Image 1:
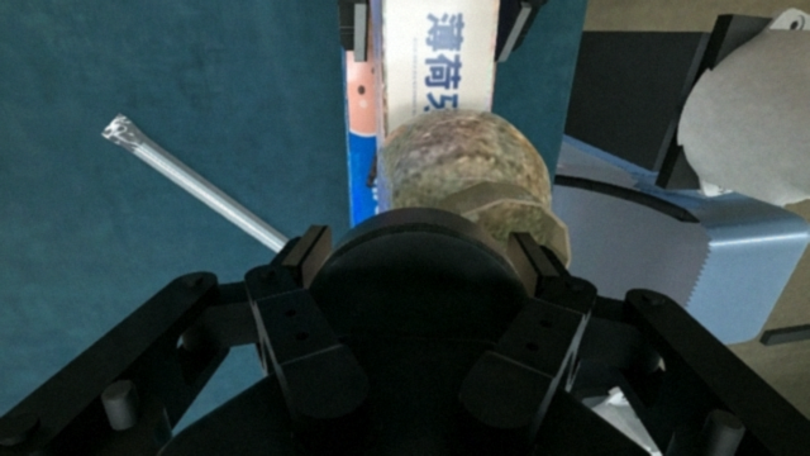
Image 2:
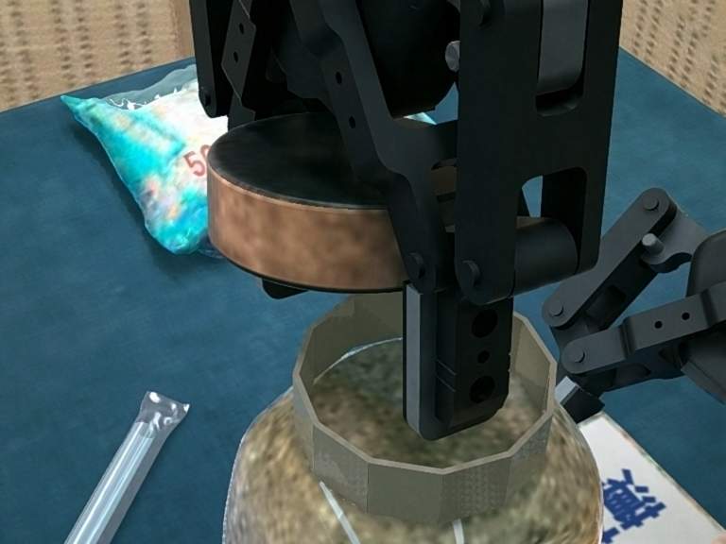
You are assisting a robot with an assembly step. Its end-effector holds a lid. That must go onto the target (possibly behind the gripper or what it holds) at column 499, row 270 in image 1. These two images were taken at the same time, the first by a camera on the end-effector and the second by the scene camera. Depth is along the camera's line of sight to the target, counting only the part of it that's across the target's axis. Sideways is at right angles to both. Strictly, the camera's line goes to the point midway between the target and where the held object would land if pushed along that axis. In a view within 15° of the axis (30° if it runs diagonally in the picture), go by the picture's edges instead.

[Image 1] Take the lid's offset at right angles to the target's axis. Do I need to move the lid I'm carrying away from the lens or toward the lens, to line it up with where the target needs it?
I need to move it away from the lens.
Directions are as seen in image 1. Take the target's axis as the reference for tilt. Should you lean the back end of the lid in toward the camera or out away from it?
away
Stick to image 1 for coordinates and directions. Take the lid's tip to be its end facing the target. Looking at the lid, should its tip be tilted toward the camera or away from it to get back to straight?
toward
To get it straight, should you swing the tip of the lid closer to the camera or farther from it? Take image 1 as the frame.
closer
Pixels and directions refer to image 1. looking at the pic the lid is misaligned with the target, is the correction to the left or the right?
to the right
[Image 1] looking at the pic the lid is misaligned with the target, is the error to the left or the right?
to the left
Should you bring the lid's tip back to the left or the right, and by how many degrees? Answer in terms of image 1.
The left, 7°
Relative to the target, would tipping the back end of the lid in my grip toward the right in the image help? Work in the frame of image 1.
Yes
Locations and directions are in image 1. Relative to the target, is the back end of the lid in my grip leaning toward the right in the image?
No
